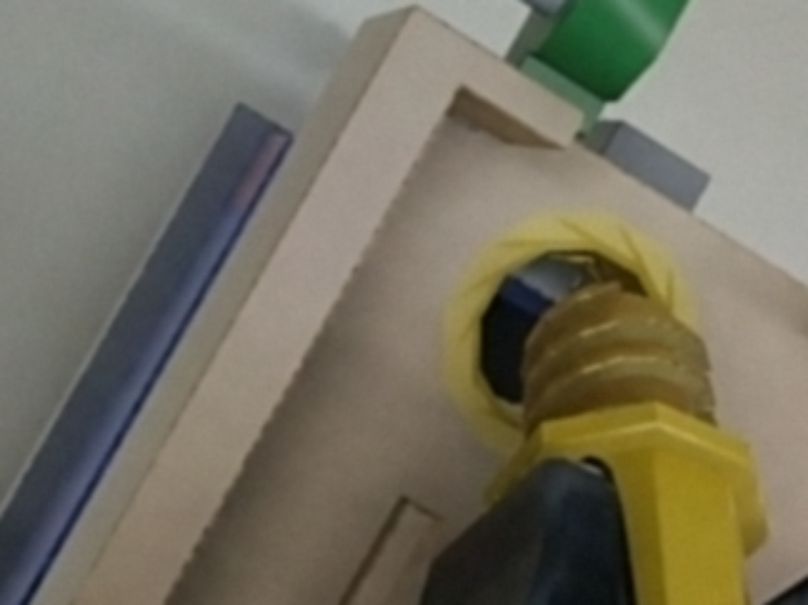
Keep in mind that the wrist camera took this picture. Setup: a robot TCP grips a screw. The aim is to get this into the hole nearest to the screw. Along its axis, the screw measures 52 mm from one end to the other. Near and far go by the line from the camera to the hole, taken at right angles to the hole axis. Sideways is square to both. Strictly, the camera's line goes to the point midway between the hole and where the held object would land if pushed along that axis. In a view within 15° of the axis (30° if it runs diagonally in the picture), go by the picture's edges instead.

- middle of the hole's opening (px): (572, 344)
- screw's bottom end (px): (614, 345)
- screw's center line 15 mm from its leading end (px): (622, 453)
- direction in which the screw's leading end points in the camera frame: [-0.07, -0.70, 0.71]
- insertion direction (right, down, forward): [-0.30, -0.17, 0.94]
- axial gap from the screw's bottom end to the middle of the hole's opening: 9.9 mm
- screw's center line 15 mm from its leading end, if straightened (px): (660, 366)
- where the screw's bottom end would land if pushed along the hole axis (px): (587, 332)
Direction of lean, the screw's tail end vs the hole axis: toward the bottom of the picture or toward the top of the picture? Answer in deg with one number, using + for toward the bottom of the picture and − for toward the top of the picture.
35.4
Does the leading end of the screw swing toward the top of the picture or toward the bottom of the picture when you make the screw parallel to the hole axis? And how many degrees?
35.4° down
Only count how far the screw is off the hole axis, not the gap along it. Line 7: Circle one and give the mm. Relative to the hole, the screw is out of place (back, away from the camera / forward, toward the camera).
Back, away from the camera, 0.9 mm
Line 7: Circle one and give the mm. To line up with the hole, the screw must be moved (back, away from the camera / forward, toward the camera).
Forward, toward the camera, 0.9 mm
